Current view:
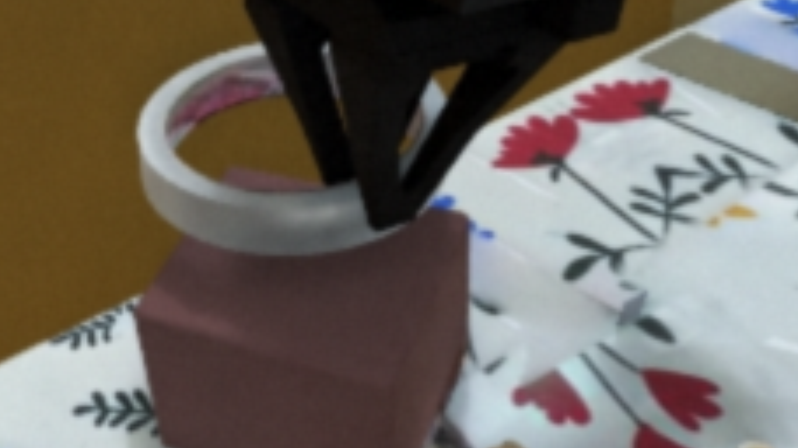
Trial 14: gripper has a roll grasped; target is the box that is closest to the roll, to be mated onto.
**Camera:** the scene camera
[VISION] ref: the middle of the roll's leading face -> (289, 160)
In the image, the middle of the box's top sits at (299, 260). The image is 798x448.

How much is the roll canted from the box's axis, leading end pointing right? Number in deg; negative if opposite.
-4.0
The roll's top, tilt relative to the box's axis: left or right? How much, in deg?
4.0 degrees right
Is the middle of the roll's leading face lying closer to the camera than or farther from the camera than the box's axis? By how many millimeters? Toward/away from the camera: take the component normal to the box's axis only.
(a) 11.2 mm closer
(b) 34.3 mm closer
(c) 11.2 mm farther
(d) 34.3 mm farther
d
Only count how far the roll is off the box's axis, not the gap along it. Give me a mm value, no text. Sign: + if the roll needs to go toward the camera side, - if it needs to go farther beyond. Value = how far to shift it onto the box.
34.3
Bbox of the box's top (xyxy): [130, 162, 470, 384]
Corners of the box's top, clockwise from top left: (229, 162), (470, 210), (389, 384), (130, 310)
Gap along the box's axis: 13.2 mm
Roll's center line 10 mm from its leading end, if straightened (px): (287, 137)
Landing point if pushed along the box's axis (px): (292, 190)
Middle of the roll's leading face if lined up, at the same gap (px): (296, 230)
